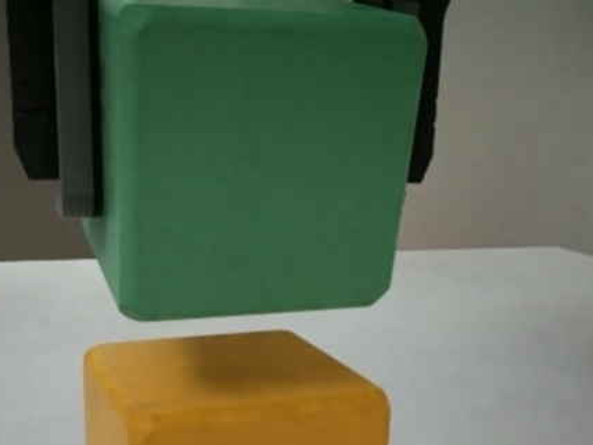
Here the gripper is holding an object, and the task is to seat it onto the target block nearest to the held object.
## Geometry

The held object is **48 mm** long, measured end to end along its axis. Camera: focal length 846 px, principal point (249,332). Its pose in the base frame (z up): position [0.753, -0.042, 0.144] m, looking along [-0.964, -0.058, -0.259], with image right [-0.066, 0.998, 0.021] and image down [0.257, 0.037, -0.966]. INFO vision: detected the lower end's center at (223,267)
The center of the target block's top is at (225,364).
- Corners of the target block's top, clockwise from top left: (82,341), (290,326), (395,391), (132,419)
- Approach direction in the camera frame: [-0.02, 0.97, 0.26]
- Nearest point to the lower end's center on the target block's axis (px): (227,270)
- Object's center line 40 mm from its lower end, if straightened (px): (226,46)
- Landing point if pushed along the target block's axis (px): (222,359)
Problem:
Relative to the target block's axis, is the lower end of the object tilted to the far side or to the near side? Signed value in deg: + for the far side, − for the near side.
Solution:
+10
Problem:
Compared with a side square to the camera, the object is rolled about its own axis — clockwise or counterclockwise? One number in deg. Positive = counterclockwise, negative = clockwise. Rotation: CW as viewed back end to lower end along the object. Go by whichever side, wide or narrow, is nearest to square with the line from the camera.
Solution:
+17
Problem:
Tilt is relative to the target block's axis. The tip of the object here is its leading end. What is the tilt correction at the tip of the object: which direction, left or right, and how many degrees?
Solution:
Right, 3°
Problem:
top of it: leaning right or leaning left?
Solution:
right
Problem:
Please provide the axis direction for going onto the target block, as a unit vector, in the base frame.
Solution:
[0.00, 0.00, -1.00]
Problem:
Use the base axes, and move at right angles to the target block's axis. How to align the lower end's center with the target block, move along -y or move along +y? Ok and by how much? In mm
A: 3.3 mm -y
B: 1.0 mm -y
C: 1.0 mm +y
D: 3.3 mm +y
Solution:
C
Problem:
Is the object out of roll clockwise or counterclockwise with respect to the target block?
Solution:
Clockwise
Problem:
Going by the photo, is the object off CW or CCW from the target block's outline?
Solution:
It's off 2° CW.
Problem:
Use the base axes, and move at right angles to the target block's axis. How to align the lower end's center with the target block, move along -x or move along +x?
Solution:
+x
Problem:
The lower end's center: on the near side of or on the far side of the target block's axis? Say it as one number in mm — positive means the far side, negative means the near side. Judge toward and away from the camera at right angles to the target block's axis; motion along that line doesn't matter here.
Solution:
+3.5
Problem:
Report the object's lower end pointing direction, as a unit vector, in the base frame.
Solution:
[-0.18, -0.06, -0.98]
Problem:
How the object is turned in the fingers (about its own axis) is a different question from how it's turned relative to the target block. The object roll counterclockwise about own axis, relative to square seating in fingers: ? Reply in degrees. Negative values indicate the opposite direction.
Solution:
+2
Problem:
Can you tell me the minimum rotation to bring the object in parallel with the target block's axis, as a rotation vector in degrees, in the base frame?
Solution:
[3, -10, 0]
